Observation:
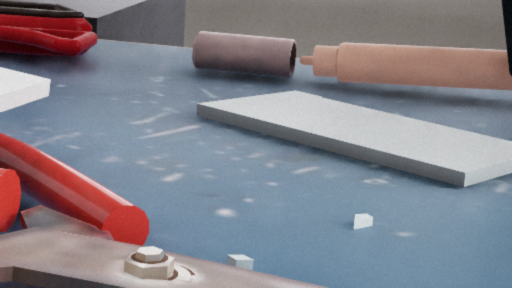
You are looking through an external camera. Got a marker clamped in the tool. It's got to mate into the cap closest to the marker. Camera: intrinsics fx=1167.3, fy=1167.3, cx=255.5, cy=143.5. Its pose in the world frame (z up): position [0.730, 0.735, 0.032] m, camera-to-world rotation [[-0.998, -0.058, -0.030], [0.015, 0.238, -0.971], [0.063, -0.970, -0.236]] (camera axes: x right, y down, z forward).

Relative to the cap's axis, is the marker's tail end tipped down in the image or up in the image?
Up

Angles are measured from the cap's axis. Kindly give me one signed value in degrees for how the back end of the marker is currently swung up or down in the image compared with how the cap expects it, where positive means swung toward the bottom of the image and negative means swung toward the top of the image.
-3°

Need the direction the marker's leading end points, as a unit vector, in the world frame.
[0.96, -0.27, -0.06]

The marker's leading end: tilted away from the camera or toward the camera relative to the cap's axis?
Away

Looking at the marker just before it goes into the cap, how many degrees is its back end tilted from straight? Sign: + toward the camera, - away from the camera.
+4°

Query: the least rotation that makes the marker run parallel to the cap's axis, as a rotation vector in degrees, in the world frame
[-1, -3, 3]

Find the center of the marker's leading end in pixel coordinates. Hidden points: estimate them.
[299, 60]

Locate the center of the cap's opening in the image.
[292, 58]

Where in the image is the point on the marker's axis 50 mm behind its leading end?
[472, 68]

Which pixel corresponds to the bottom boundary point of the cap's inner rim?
[291, 75]

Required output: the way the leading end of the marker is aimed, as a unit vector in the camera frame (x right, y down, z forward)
[-0.97, -0.07, 0.25]

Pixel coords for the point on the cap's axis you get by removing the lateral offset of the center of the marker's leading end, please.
[299, 59]

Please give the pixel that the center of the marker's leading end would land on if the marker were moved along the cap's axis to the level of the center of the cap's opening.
[292, 59]

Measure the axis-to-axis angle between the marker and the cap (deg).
5 degrees

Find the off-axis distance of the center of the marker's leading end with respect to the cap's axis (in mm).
0 mm
